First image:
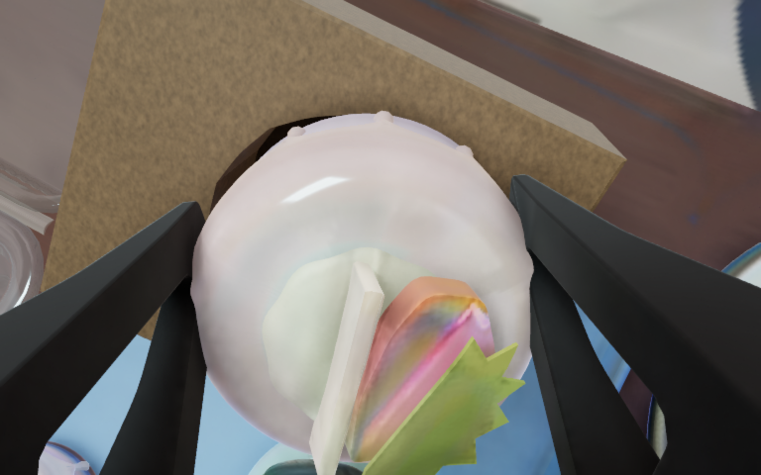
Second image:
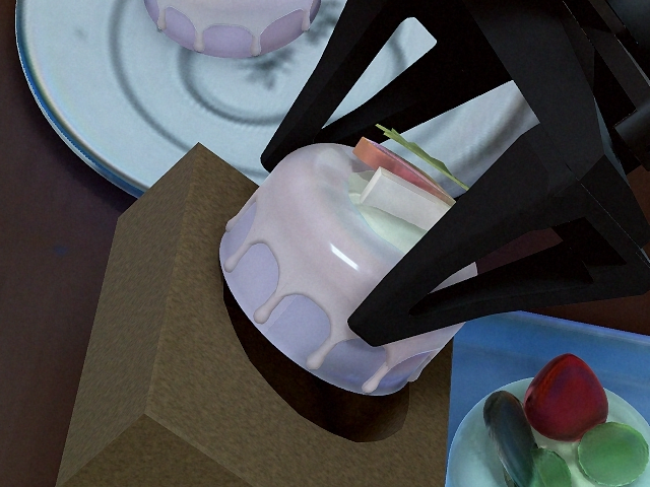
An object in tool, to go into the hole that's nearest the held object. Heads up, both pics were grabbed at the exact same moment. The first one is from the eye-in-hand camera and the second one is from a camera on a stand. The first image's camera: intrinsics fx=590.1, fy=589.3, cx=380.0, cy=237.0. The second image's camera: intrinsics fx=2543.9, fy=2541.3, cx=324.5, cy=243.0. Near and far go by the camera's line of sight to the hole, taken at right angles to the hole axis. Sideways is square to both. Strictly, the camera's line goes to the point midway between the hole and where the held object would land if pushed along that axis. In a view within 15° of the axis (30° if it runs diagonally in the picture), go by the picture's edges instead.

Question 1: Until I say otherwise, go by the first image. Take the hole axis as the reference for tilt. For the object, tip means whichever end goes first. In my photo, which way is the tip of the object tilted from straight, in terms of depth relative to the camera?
Away from the camera

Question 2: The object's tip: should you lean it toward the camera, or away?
toward

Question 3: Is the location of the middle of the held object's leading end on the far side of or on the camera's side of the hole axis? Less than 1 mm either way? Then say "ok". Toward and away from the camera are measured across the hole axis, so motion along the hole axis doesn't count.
camera's side

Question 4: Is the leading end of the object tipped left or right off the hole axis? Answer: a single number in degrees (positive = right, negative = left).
-6

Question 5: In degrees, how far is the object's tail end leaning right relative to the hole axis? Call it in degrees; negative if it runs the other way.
+6
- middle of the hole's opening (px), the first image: [341, 254]
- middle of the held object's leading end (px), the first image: [367, 255]
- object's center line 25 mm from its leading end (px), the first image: [365, 303]
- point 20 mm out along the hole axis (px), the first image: [324, 293]
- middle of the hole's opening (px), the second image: [318, 338]
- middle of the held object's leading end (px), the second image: [317, 306]
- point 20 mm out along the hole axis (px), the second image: [365, 298]
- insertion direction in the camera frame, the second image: [-0.65, 0.57, 0.51]
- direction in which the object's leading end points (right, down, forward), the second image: [-0.58, 0.68, 0.46]
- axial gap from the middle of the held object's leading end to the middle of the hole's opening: 4.9 mm
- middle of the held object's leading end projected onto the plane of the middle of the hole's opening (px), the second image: [305, 316]
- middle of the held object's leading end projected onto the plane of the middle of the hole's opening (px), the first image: [370, 247]

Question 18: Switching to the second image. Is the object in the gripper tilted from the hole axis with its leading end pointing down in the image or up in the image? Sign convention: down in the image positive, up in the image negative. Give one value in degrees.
+8
